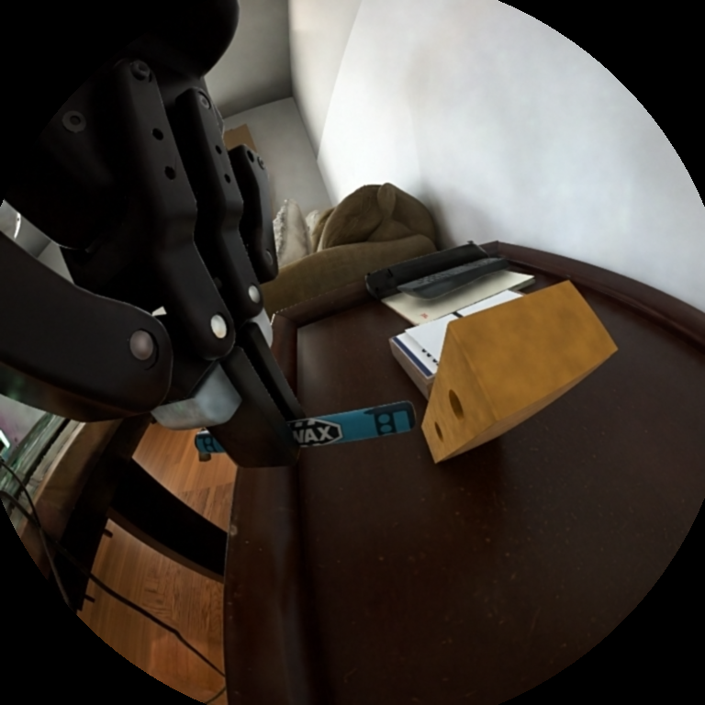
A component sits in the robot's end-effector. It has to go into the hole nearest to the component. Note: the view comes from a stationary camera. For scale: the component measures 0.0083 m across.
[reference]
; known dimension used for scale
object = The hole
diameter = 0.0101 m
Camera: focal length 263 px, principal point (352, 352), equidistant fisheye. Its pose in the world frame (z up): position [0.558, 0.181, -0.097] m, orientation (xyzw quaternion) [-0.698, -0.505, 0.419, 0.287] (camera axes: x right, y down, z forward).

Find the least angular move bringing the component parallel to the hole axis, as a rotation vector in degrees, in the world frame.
[1, 0, 11]

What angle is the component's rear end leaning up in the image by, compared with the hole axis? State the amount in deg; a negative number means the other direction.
9

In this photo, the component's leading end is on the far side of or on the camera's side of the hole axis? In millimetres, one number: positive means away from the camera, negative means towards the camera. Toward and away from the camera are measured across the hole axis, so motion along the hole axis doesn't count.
-3

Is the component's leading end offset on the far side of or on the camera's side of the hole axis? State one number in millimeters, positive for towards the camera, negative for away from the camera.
3

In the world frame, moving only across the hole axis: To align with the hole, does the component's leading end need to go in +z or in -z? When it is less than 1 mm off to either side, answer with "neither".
-z

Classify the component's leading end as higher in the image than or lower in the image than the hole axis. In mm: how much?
2 mm higher

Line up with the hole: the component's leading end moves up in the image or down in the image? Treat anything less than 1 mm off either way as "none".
Down

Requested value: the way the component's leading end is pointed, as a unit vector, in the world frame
[0.19, 0.98, -0.02]

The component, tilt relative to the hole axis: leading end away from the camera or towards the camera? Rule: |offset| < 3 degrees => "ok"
Towards

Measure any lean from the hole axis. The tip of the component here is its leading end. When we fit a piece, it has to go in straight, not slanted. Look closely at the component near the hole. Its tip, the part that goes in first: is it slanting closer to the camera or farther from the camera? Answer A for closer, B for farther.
A
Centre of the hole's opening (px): (456, 405)
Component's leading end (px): (415, 413)
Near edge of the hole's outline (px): (460, 404)
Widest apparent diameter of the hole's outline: 34 px
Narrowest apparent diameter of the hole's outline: 10 px
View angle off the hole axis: 74 degrees
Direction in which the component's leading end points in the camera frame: [0.96, -0.22, -0.17]
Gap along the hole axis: 12 mm
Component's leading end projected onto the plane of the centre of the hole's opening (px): (456, 397)
